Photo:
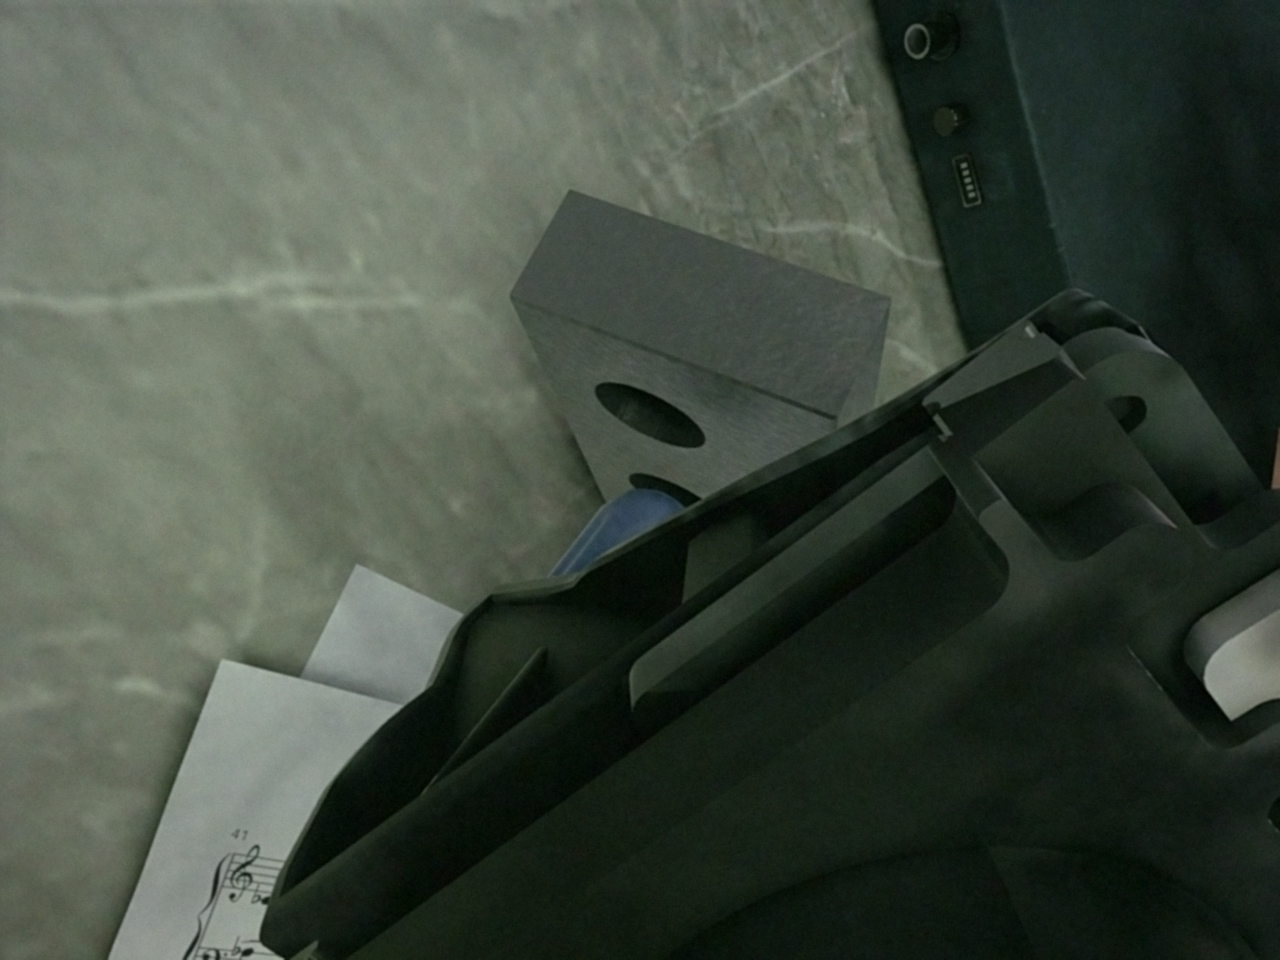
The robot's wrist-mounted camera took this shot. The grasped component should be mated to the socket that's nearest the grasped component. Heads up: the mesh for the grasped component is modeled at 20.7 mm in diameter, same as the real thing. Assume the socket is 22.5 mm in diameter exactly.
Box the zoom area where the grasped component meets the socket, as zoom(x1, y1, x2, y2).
zoom(550, 350, 880, 680)
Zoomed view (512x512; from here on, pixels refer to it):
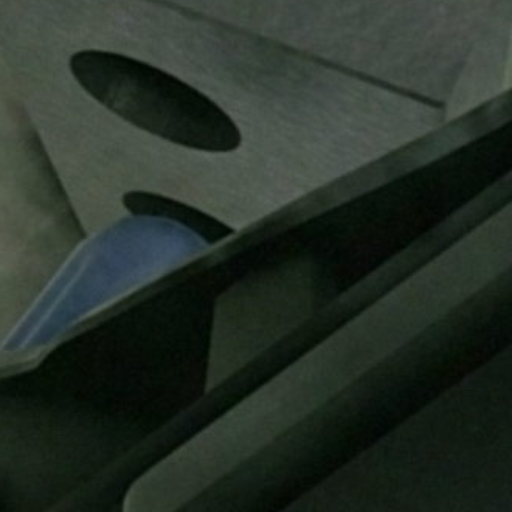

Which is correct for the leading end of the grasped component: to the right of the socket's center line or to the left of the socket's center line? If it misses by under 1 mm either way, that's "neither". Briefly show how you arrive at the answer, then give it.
Leading end at (190, 246), socket at (154, 102)
Gap along the axis ≈ 13.8 mm
Pushed straight in, it lands at (240, 144)
Its miss has a component of 95.5 px to the right
Scale that way ≈ 8.46 px/mm
Offset = 95.5 / 8.46 = 11.3 mm
Answer: Right

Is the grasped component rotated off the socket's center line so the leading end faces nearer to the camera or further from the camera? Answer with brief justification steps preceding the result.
Leading end at (190, 246)
10 mm back along its center line: (140, 313)
If it were straight, that would be at (153, 322)
The difference has a component of 0.7 px nearer to the camera
At about 1.86 px/mm, that's 0.7 / 1.86 = 0.4 mm
Its tail end leans asin(0.4 / 10) = 2° that way, so its leading end points further from the camera
Answer: Further

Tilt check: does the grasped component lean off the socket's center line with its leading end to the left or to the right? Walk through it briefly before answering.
Leading end at (190, 246)
10 mm back along its center line: (140, 313)
If it were straight, that would be at (153, 322)
The difference has a component of 15.7 px to the left
At about 8.76 px/mm, that's 15.7 / 8.76 = 1.8 mm
Its tail end leans asin(1.8 / 10) = 10° that way, so its leading end points to the right
Answer: Right

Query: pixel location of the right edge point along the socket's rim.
(240, 145)

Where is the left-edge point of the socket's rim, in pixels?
(69, 60)

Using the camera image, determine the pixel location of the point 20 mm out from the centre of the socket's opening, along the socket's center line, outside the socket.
(79, 249)

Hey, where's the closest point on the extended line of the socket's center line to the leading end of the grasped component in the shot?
(103, 203)
